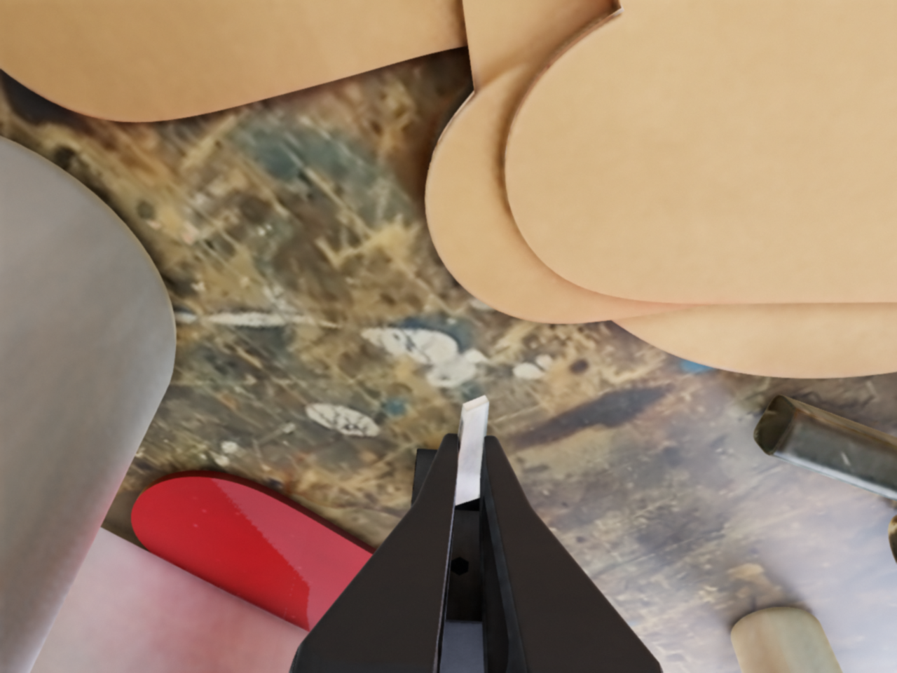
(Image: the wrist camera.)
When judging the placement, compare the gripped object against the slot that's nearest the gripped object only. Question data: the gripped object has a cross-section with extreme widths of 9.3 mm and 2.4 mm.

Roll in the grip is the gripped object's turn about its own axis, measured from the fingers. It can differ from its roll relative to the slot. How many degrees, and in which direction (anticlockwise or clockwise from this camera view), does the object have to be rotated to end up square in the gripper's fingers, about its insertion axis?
24.0°, clockwise

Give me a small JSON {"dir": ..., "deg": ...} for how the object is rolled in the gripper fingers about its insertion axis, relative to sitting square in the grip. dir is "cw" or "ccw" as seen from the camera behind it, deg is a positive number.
{"dir": "ccw", "deg": 24.0}

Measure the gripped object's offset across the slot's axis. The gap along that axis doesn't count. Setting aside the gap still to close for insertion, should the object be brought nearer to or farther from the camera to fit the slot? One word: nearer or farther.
farther

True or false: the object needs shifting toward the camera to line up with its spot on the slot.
False

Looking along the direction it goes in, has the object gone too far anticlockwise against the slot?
Yes

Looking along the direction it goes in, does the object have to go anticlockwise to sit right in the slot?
No

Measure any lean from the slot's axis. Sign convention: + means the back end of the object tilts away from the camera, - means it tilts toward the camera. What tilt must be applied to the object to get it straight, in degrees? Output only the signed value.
+2.0

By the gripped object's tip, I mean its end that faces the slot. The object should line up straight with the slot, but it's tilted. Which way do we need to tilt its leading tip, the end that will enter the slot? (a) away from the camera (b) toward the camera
b

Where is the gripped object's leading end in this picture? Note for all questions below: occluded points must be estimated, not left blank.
x=463, y=499

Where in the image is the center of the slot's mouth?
x=461, y=502

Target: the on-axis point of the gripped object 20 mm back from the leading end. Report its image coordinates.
x=469, y=450

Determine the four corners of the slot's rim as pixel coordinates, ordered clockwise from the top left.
x=440, y=493, x=483, y=496, x=483, y=511, x=439, y=508

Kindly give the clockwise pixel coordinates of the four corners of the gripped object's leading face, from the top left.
x=446, y=500, x=477, y=491, x=481, y=497, x=449, y=507

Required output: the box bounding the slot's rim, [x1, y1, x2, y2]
[439, 493, 483, 511]

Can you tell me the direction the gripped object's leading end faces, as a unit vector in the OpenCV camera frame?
[-0.06, 0.78, 0.62]

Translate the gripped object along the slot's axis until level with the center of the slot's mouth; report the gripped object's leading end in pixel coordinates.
x=463, y=509

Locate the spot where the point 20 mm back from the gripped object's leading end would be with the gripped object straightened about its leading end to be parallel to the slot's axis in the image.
x=468, y=448

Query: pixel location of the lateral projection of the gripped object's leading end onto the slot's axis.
x=462, y=492
